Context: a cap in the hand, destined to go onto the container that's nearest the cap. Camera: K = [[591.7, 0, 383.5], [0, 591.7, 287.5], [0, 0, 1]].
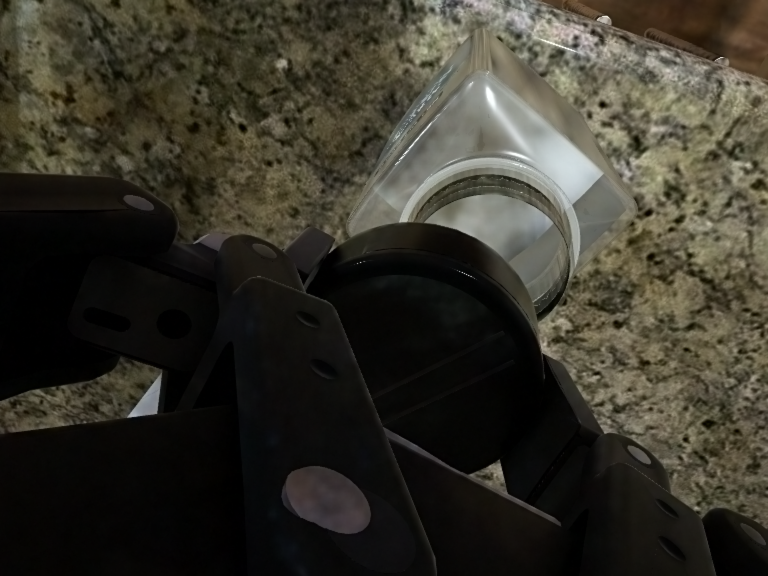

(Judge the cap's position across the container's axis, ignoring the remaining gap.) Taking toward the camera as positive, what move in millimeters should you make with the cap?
-1.9 mm

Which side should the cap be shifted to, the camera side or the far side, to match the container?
The far side, 1.9 mm.

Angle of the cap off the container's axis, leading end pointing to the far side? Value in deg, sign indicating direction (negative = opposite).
4.0

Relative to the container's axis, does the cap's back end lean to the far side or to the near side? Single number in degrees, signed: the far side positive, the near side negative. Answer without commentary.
-4.0

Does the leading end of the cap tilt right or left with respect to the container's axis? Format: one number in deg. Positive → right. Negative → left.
1.1
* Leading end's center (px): (415, 333)
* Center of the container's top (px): (486, 271)
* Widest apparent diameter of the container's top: 173 px
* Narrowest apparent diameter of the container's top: 151 px
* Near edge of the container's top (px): (494, 189)
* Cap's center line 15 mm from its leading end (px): (407, 369)
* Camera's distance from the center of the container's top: 17.1 cm
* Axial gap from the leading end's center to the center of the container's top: 38.1 mm
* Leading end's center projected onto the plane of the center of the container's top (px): (428, 260)
